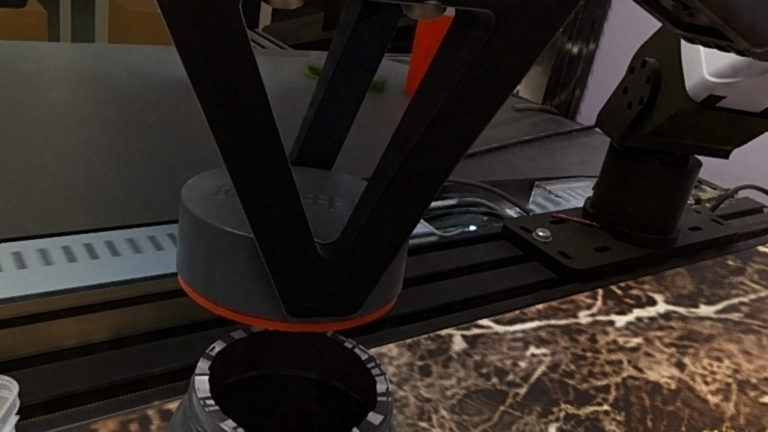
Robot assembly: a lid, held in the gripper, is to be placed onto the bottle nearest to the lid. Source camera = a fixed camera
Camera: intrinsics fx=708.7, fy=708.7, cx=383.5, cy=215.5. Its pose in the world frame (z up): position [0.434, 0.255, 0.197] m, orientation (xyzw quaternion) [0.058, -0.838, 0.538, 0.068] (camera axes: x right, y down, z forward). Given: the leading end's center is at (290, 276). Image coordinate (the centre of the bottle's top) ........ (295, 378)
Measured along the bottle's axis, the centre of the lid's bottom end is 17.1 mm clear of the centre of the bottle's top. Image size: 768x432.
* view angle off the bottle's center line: 52 degrees
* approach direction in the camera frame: [-0.18, 0.89, 0.41]
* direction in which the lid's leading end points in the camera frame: [-0.15, 0.93, 0.34]
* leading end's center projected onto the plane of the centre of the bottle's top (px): (281, 338)
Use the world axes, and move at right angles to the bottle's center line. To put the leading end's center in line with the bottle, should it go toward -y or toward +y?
+y
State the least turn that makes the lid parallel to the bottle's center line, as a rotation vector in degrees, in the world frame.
[-4, -2, 0]
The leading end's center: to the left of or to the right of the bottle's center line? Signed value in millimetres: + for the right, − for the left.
-4.5
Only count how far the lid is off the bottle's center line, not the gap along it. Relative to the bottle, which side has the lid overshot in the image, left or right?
Left
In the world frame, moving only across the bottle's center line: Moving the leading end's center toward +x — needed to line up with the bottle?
no
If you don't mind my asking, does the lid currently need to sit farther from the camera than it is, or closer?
closer
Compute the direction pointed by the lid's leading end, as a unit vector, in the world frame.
[-0.03, 0.08, -1.00]
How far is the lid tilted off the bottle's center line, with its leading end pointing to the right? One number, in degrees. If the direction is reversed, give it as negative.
1
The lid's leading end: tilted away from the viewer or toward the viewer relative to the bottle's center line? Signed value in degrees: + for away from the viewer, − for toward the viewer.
-5
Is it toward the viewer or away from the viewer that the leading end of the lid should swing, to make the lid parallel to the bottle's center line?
away
